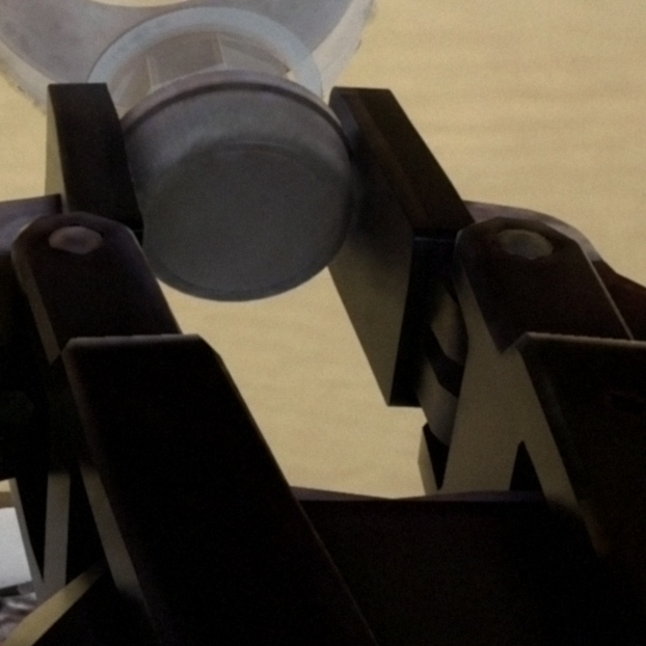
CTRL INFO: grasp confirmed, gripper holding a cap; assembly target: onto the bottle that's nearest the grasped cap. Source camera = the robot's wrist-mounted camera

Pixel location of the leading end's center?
(222, 166)

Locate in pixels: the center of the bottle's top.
(215, 144)

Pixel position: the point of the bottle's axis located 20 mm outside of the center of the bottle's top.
(238, 248)

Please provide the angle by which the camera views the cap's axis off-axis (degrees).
36°

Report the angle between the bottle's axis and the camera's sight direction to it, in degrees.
37°

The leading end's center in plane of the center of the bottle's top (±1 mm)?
no

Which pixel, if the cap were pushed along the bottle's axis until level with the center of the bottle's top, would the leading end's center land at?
(214, 130)

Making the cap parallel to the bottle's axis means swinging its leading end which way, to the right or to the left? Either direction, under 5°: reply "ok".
ok

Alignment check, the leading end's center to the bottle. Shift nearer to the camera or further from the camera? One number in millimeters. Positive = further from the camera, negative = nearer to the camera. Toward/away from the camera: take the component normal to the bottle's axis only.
+2.2

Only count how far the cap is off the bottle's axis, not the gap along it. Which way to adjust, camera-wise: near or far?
Far.

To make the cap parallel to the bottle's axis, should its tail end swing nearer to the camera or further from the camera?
further

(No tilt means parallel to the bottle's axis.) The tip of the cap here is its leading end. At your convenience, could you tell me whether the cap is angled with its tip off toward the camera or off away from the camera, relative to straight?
Away
